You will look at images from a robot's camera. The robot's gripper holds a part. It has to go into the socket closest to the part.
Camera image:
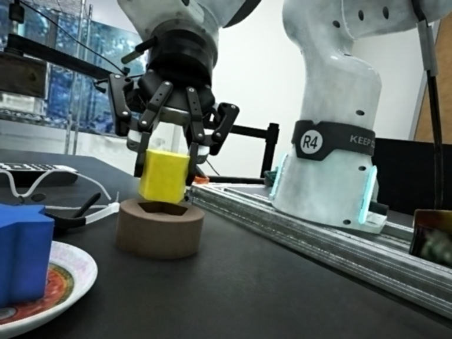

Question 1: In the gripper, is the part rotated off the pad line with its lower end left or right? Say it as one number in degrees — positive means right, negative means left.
2
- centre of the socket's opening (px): (163, 208)
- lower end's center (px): (161, 197)
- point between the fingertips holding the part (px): (164, 178)
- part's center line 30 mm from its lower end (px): (167, 163)
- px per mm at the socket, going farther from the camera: 0.3
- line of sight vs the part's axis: 77°
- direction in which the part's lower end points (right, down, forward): [-0.18, 0.98, 0.09]
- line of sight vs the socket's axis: 75°
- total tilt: 1°
